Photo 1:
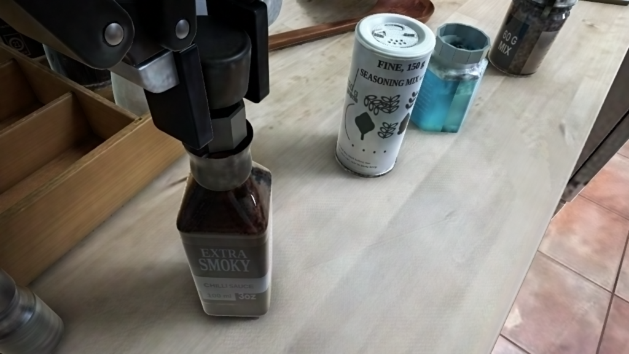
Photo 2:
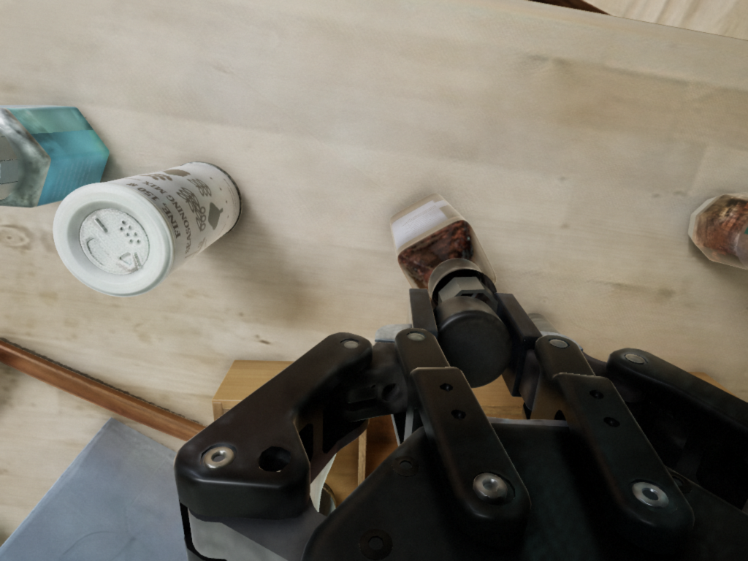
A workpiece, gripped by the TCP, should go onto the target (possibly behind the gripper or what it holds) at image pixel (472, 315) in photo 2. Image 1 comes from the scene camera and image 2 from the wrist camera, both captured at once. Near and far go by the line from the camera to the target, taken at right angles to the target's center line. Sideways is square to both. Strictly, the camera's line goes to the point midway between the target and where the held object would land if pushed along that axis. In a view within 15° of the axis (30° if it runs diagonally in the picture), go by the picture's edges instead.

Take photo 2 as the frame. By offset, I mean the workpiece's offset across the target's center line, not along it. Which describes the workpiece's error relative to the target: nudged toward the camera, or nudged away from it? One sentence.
It's nudged away from the camera.
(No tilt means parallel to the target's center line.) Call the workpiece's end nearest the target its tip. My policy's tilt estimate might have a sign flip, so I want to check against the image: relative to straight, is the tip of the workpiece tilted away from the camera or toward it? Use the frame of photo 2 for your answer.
The tip is tilted away from the camera.
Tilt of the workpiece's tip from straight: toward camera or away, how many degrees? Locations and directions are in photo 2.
Away, 5°
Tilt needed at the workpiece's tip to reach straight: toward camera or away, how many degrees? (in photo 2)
Toward, 5°
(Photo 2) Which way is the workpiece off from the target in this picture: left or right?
left
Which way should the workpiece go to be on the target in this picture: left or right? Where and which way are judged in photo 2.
right
